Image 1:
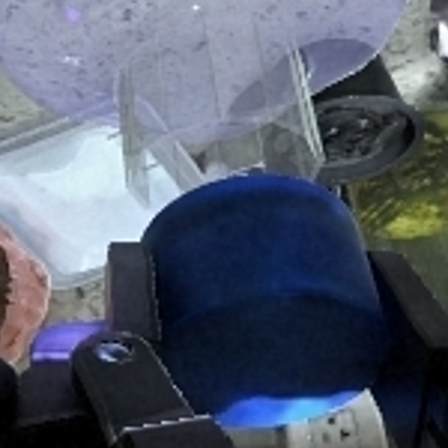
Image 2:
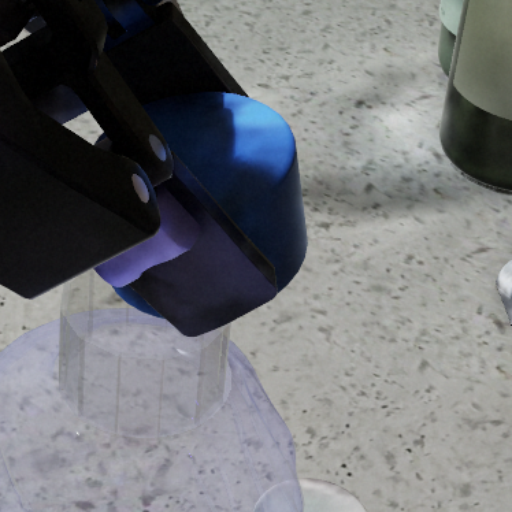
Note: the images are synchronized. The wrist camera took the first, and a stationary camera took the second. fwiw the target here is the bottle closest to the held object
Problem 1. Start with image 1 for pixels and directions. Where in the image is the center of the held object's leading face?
(246, 247)
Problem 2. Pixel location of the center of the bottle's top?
(223, 174)
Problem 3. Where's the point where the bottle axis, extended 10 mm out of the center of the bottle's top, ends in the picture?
(231, 222)
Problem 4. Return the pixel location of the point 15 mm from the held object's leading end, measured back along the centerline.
(257, 312)
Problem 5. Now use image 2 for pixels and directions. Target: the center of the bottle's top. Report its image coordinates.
(146, 301)
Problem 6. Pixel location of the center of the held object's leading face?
(206, 254)
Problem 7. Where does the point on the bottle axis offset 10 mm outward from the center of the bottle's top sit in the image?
(148, 264)
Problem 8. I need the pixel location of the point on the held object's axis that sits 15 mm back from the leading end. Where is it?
(196, 199)
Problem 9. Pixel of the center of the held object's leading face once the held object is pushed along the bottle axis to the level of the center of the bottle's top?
(203, 288)
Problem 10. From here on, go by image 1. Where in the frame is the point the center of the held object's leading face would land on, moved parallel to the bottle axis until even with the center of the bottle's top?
(239, 206)
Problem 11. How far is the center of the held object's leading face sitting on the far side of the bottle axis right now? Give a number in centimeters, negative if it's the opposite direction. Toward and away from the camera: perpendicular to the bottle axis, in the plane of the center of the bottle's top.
1.27
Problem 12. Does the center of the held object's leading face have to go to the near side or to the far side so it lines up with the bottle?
Near side
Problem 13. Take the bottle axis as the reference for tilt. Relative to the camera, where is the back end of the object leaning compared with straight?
Toward the camera
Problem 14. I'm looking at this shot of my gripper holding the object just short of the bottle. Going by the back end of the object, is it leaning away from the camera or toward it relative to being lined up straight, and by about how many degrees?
Toward the camera, 12°
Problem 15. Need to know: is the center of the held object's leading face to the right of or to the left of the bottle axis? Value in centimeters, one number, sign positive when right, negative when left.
0.20
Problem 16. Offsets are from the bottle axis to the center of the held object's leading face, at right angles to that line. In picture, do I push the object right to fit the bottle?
No
